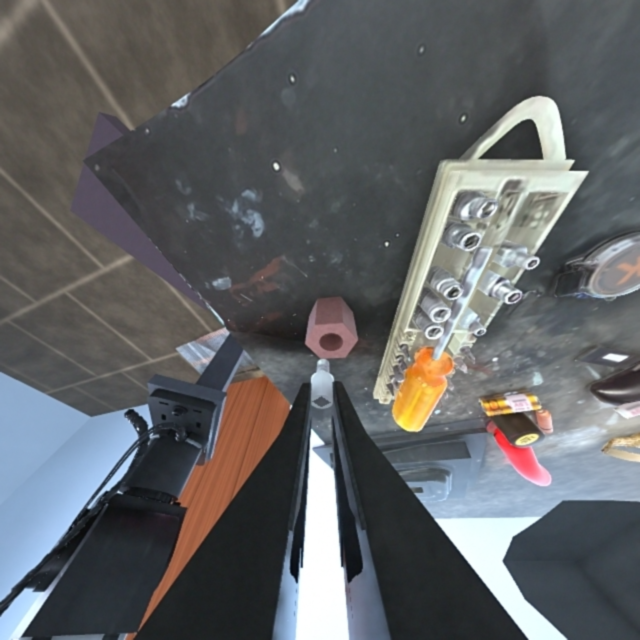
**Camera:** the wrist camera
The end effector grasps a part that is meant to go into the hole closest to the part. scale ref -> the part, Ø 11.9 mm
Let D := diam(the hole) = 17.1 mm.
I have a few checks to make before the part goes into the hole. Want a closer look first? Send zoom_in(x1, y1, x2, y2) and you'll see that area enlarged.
zoom_in(280, 300, 410, 430)
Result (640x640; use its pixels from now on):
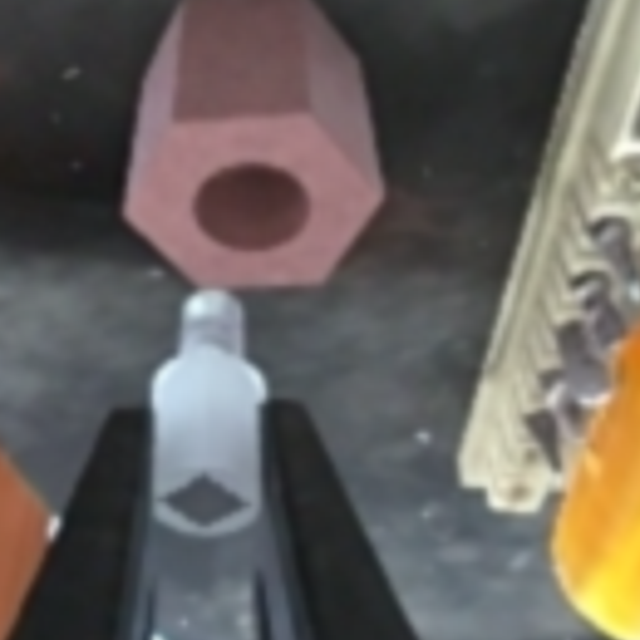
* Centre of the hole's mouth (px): (251, 208)
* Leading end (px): (212, 309)
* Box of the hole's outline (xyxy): [192, 162, 311, 251]
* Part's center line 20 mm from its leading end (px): (206, 458)
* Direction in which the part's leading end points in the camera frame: [0.05, -0.56, 0.83]
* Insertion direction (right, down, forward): [0.04, -0.58, 0.81]
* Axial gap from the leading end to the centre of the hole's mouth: 25 mm
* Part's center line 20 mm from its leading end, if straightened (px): (207, 460)
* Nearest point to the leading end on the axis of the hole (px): (253, 347)
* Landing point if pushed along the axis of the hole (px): (217, 173)

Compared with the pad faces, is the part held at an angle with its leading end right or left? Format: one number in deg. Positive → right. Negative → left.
+3

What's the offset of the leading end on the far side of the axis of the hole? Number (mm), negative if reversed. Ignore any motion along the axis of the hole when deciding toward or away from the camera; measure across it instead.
-7
